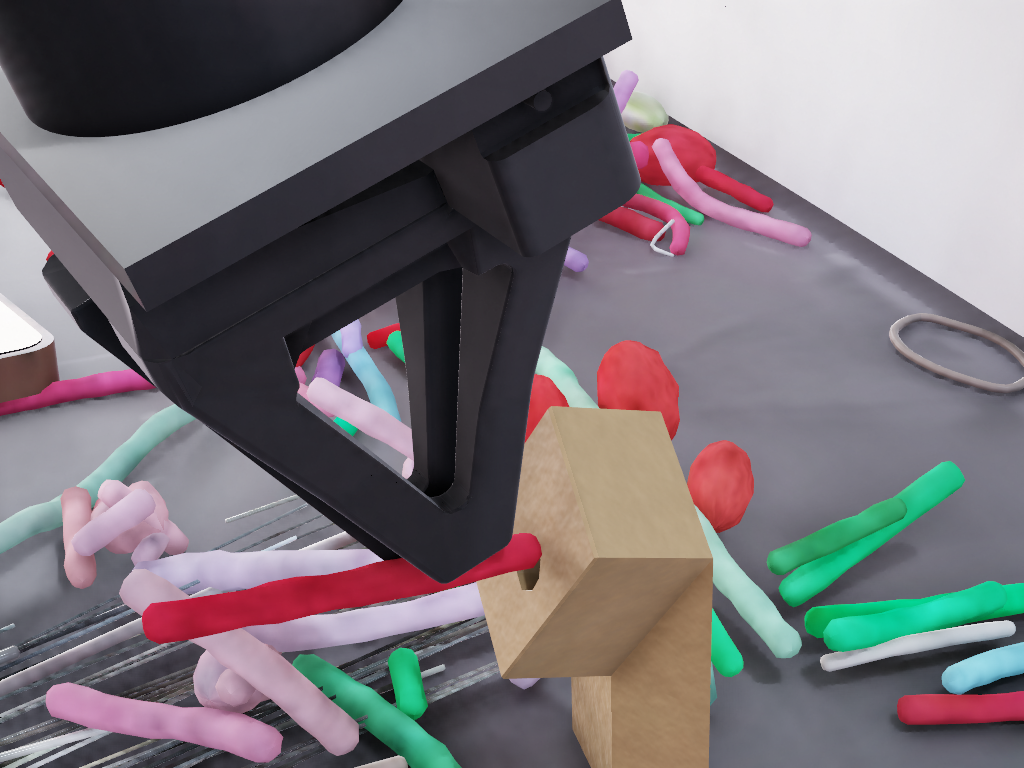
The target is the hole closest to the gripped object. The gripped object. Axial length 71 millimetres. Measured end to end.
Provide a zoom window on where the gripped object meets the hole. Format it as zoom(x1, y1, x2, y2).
zoom(320, 420, 610, 710)
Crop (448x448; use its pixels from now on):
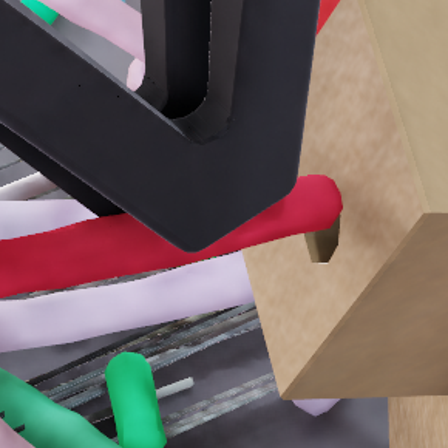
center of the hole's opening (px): [321, 224]
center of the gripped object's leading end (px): [335, 197]
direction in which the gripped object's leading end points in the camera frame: [0.85, -0.12, 0.52]
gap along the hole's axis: 2 mm
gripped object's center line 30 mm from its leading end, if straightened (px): [85, 195]
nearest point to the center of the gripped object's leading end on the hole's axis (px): [306, 224]
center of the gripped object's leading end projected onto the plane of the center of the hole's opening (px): [350, 197]
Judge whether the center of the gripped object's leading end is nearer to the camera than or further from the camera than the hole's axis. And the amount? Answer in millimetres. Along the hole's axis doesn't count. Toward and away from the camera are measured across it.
nearer, 7 mm
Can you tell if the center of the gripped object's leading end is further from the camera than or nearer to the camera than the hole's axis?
nearer
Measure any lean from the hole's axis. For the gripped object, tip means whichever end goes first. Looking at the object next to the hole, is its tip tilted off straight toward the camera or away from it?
Its tip is tilted off away from the camera.
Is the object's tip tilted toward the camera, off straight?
No.
